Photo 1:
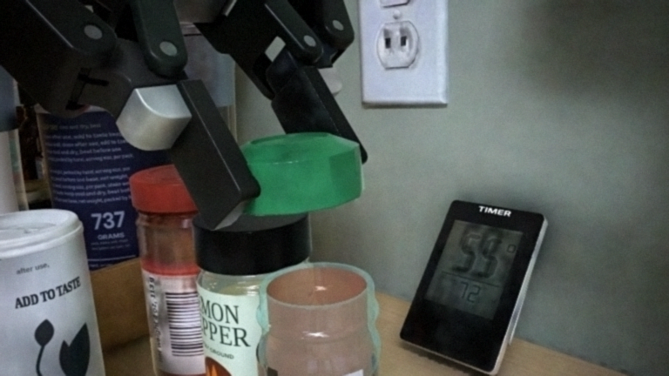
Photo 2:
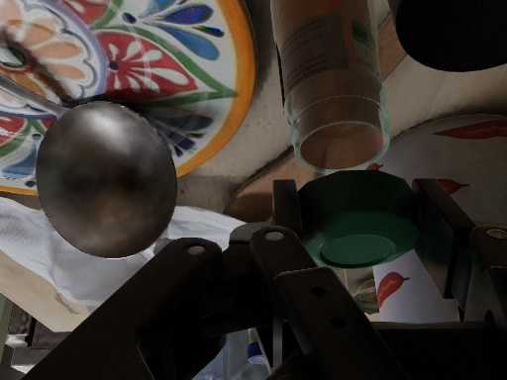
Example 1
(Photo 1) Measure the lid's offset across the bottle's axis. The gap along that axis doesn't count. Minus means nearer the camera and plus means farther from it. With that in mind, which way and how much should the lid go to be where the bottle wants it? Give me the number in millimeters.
-3.4 mm

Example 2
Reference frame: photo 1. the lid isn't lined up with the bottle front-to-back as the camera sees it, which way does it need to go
forward, toward the camera

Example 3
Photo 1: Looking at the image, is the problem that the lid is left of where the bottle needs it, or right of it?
It's left of it.

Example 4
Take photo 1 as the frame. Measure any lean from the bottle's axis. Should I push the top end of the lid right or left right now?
Right
